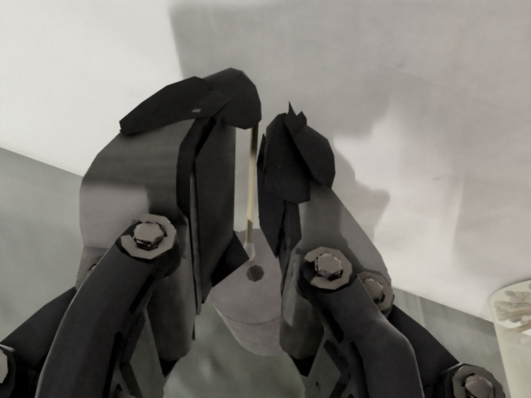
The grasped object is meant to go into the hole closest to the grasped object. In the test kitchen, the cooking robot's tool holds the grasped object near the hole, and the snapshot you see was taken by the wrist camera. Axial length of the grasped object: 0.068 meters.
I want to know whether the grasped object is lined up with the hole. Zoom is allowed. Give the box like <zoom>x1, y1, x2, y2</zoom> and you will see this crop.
<zoom>190, 210, 320, 340</zoom>
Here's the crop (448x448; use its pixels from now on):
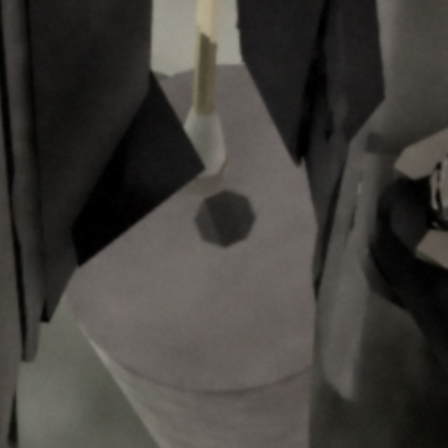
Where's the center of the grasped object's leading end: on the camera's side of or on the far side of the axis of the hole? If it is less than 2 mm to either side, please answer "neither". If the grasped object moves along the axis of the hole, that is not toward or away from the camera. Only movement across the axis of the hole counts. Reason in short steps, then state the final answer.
Leading end at (199, 185), hole at (225, 218)
Gap along the axis ≈ 17.0 mm
Pushed straight in, it lands at (222, 245)
Its miss has a component of 24.1 px towards the camera
Scale that way ≈ 8.35 px/mm
Offset = 24.1 / 8.35 = 2.9 mm
Answer: camera's side
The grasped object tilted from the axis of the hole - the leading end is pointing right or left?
left
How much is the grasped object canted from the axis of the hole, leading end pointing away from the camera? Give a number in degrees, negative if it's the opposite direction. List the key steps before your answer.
Leading end at (199, 185)
20 mm back along its center line: (206, 61)
If it were straight, that would be at (167, 101)
The difference has a component of 27.4 px away from the camera
At about 9.51 px/mm, that's 27.4 / 9.51 = 2.9 mm
Its rear end leans asin(2.9 / 20) = 8° that way, so its leading end points towards the camera
Answer: -8
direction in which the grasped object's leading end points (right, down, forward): [-0.06, 0.68, 0.73]
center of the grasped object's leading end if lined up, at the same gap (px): (202, 157)
